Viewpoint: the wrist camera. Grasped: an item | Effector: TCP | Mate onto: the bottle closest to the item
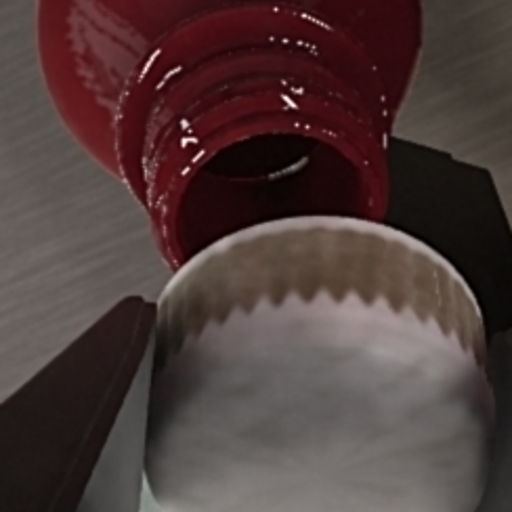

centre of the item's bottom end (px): (315, 348)
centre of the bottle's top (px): (275, 220)
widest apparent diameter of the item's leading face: 336 px
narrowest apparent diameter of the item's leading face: 249 px
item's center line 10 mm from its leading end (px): (319, 428)
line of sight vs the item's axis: 42 deg
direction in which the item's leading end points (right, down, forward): [-0.03, -0.63, 0.78]
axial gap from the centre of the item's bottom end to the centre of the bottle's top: 0.0290 m
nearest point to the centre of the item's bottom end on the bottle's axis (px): (312, 384)
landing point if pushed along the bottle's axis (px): (277, 187)
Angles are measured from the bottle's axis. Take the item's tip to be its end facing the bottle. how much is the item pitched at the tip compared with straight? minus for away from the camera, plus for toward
+4°
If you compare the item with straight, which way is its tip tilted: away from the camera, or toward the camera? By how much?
Toward the camera, 4 degrees
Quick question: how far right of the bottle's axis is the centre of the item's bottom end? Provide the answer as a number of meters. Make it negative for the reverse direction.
0.0010
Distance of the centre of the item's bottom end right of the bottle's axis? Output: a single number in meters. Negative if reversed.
0.0010
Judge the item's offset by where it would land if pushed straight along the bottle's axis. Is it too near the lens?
Yes
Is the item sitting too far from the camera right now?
No
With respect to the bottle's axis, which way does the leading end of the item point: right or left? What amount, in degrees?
right, 7 deg
